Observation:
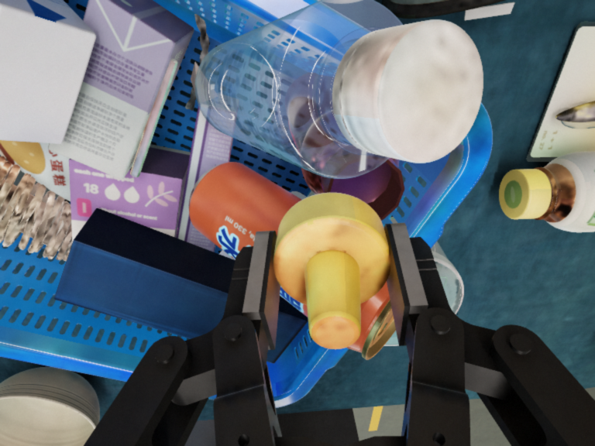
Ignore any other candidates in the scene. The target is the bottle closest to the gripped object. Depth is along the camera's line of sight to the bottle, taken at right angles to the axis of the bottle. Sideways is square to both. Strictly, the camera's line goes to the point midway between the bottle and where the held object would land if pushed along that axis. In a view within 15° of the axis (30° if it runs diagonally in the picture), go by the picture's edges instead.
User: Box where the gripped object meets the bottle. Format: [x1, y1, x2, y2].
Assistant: [140, 90, 470, 420]
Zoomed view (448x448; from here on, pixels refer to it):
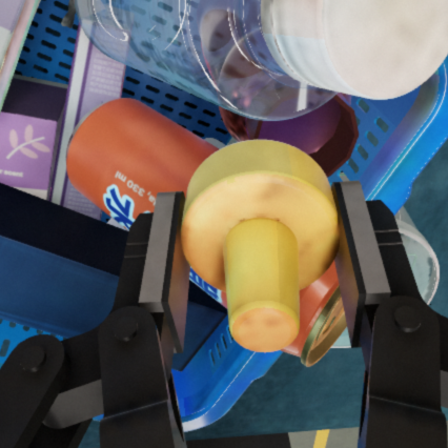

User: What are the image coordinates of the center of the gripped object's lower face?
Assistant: (258, 200)

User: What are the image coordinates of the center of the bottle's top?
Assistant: (306, 139)

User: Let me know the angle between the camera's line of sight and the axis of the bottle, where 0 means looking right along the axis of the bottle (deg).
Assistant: 32

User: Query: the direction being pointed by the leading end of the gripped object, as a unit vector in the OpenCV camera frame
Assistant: [0.04, -0.53, 0.84]

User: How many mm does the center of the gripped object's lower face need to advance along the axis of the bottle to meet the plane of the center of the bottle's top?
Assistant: 27.3 mm

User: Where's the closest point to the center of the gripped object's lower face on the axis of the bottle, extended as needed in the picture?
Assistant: (328, 185)

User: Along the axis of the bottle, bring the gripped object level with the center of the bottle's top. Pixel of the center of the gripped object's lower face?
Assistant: (245, 153)

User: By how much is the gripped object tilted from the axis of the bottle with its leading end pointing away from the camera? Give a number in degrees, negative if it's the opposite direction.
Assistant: 3

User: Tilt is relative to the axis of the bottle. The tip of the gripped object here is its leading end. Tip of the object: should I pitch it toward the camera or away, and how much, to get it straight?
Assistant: Toward, 3°

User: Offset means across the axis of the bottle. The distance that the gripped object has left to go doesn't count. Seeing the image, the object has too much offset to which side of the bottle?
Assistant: The left

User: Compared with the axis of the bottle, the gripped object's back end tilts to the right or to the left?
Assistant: Left

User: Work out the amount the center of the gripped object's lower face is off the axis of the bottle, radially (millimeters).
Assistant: 20.2
